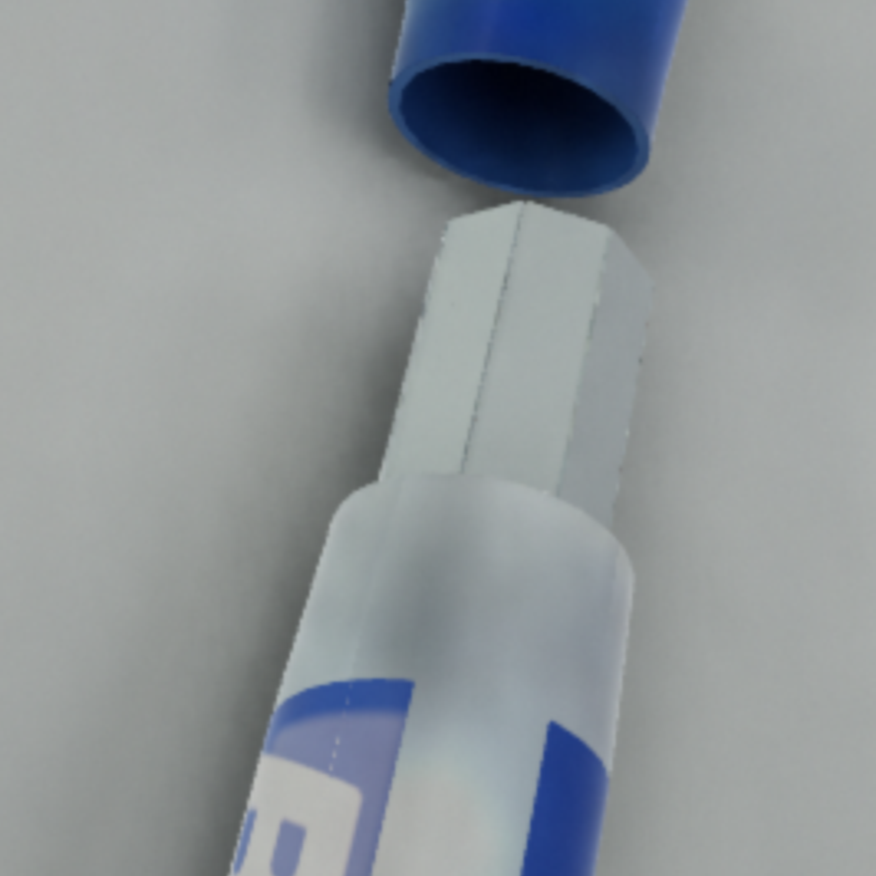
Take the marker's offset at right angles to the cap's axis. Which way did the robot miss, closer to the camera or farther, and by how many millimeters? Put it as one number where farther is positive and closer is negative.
-1.6 mm

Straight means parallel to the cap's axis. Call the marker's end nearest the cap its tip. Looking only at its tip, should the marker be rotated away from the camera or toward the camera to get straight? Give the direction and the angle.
Toward the camera, 13°

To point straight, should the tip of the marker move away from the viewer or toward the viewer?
toward

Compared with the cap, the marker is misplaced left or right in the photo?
Right

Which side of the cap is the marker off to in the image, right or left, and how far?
Right, 3.1 mm

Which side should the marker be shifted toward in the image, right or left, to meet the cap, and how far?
Left, 3.1 mm
